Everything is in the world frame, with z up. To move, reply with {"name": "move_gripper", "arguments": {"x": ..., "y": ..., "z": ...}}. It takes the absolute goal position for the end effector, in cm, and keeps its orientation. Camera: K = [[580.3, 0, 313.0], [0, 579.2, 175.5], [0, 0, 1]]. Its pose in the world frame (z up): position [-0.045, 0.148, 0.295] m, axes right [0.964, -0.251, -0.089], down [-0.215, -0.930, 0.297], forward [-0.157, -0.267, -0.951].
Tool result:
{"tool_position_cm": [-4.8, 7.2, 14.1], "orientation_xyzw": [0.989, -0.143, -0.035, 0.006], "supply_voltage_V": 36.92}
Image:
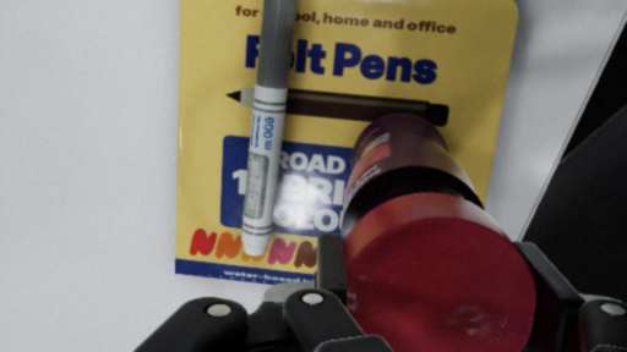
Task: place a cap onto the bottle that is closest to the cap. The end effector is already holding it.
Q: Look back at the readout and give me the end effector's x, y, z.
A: [-4.8, 7.2, 14.1]
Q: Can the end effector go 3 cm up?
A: {"name": "move_gripper", "arguments": {"x": -4.8, "y": 7.2, "z": 17.1}}
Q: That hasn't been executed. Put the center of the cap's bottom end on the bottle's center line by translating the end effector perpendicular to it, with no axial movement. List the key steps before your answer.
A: Now at [-4.8, 7.2, 14.1]
Move by [-0.1, -0.3, 0.0]
x: -4.8 - 0.1 = -4.9
y: 7.2 - 0.3 = 6.9
z: 14.1 + 0.0 = 14.1
Final answer: {"name": "move_gripper", "arguments": {"x": -4.9, "y": 6.9, "z": 14.1}}
